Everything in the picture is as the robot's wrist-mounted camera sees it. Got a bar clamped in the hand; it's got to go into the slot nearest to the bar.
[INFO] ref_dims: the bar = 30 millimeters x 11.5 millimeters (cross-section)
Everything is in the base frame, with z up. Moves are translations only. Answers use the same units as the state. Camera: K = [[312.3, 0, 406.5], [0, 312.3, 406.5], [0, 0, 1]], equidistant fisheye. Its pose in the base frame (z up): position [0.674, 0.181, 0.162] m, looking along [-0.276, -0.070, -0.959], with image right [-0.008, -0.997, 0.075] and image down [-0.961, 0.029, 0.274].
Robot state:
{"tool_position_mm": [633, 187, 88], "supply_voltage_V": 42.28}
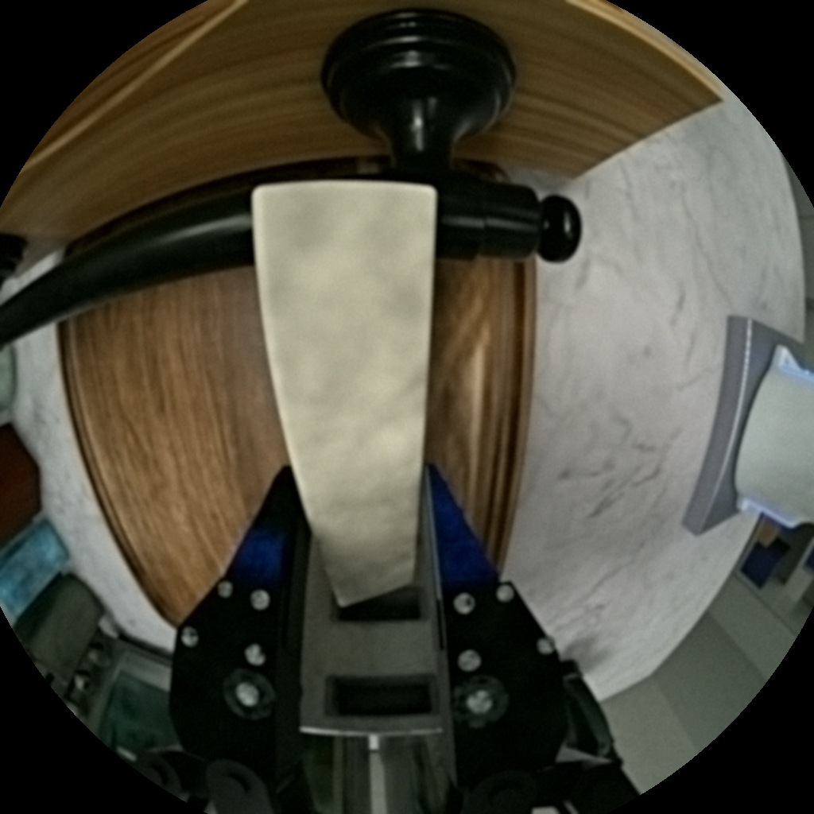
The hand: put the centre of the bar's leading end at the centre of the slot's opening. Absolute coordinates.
[625, 185, 93]
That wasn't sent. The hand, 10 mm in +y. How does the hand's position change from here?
[0, 10, 0]
